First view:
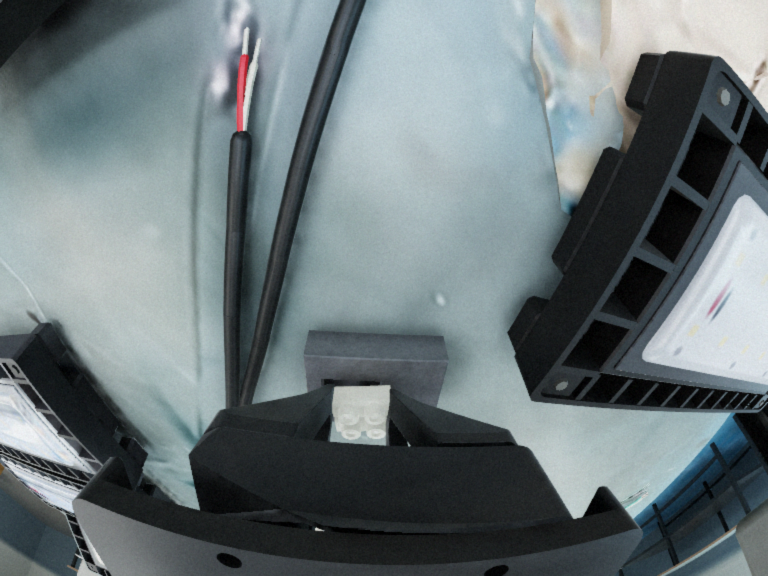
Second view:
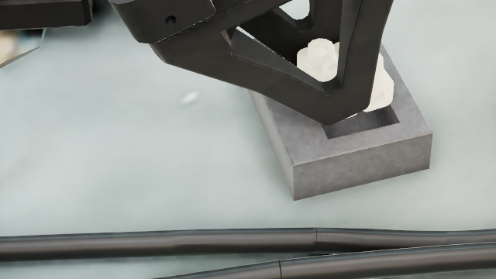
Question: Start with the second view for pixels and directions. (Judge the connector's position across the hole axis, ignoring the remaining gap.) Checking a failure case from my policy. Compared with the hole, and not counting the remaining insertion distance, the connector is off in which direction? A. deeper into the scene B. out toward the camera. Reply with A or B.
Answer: A

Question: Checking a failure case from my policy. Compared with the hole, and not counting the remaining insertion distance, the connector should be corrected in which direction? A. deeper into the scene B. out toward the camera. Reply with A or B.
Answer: B

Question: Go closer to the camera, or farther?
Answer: Closer.

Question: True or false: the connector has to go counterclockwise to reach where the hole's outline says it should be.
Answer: False.

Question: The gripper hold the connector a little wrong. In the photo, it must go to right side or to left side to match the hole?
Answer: Right side
